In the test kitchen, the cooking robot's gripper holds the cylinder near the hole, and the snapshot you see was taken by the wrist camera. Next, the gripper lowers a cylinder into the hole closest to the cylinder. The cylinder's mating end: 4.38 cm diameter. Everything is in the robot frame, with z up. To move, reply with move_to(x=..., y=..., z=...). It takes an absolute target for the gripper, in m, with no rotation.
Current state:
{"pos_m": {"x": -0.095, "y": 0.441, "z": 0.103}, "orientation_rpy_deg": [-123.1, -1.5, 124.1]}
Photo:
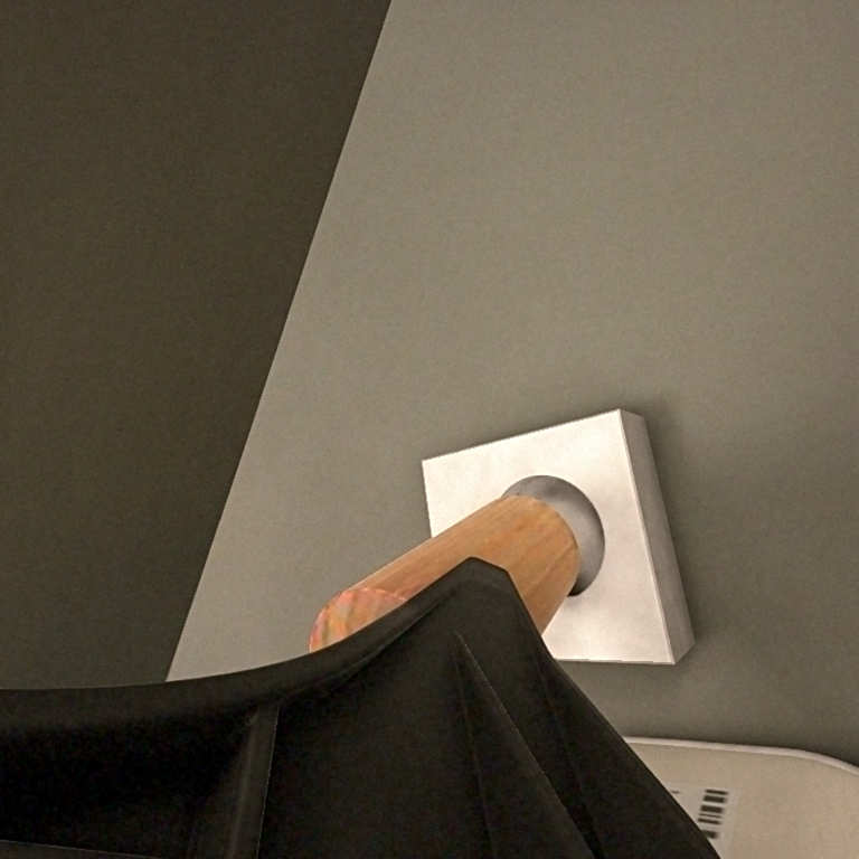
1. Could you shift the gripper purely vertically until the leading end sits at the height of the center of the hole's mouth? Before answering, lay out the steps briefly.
Now at {"x": -0.095, "y": 0.441, "z": 0.103}
Move by {"x": 0.000, "y": 0.000, "z": -0.009}
x: -0.095 + 0.000 = -0.095
y: 0.441 + 0.000 = 0.441
z: 0.103 - 0.009 = 0.094
So: move_to(x=-0.095, y=0.441, z=0.094)
